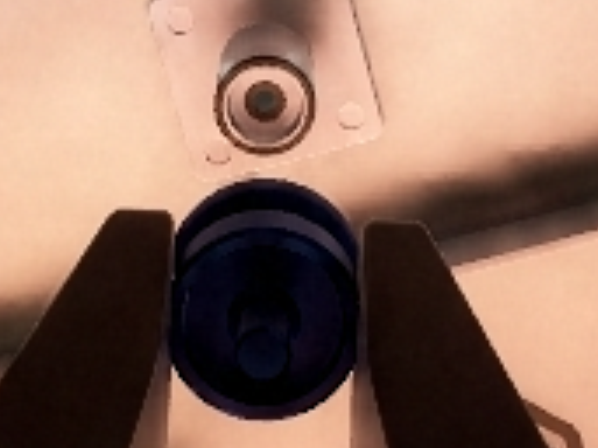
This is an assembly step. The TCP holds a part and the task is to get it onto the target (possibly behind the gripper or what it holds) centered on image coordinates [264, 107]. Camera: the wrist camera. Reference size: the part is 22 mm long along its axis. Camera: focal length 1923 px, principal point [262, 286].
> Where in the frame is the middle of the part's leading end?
[265, 273]
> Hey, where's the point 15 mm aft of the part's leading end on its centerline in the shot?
[263, 327]
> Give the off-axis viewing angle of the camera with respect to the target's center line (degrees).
13
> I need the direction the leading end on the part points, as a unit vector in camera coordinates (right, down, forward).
[0.01, -0.24, 0.97]
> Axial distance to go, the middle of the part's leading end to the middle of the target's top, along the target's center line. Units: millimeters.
Hard to tell when looking along the axis: about 8 to 25 mm. A side view would settle it.
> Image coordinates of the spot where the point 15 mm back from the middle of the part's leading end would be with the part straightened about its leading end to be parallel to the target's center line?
[263, 344]
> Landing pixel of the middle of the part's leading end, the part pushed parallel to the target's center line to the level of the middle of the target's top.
[266, 200]
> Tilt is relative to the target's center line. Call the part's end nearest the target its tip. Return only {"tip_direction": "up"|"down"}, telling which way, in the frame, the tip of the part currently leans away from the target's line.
{"tip_direction": "down"}
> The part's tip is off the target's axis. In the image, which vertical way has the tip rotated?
Down
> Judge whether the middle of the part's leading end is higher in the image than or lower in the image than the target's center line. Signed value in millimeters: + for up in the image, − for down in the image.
-7.8
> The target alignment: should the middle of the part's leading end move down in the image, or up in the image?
up
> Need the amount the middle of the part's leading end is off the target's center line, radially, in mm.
7.8
